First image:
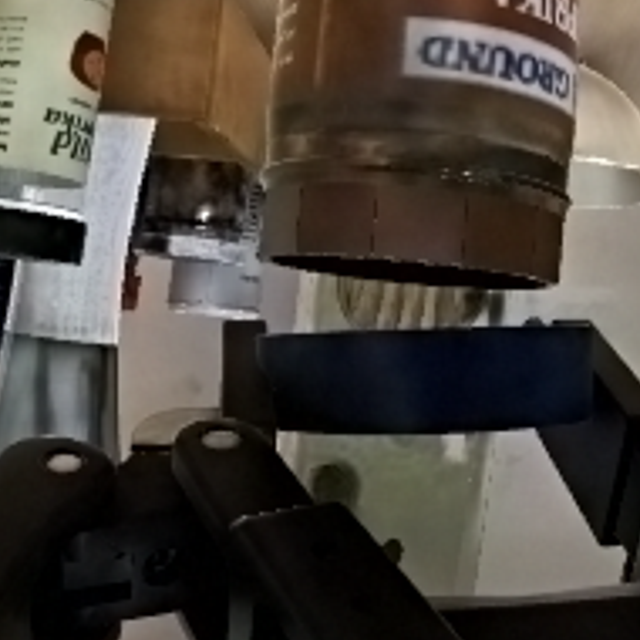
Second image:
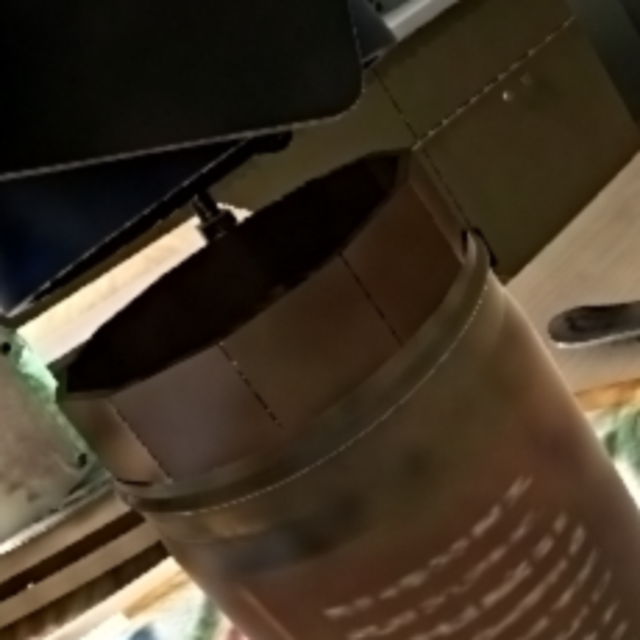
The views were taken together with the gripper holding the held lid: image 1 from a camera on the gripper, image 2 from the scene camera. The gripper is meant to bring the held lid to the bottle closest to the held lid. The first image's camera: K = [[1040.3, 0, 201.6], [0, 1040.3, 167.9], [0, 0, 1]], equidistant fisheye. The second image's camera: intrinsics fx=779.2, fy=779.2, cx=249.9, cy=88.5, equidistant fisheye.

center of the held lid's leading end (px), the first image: (424, 332)
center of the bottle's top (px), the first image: (406, 275)
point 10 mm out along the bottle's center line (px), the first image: (399, 343)
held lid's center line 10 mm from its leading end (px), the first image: (425, 399)
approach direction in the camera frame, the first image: [0.12, -0.98, 0.14]
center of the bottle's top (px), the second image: (227, 265)
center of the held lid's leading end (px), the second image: (205, 183)
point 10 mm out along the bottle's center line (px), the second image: (173, 185)
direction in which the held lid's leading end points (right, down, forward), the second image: [0.58, 0.81, -0.10]
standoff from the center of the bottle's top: 8.0 mm
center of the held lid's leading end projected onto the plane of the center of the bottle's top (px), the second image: (246, 244)
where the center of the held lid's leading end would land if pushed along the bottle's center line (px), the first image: (430, 279)
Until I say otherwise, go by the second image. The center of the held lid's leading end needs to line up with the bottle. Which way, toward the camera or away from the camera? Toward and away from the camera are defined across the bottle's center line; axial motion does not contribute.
toward
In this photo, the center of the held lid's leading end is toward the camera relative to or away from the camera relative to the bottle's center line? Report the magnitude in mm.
away, 4.1 mm
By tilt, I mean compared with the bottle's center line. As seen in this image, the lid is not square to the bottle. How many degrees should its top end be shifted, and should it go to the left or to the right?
2 degrees, to the right
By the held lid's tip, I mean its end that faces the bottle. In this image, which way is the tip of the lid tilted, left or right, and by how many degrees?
Right, 2 degrees
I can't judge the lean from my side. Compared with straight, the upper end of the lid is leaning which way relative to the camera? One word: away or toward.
away
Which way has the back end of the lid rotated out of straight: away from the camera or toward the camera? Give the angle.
Away from the camera, 7°
